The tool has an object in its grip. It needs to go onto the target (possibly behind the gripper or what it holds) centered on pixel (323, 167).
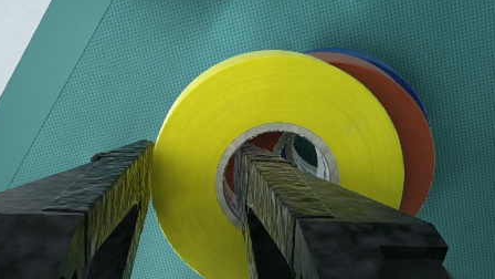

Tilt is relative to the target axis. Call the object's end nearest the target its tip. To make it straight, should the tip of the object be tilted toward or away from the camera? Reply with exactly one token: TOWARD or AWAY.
TOWARD

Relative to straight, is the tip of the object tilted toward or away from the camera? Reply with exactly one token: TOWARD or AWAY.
AWAY

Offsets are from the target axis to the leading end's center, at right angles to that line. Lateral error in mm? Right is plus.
-17.8 mm

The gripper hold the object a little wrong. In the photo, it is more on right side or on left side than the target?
Left side

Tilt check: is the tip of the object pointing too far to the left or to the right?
left

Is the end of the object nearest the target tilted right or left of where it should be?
left

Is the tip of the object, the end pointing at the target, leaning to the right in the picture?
No

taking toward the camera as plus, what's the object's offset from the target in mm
+6.6 mm
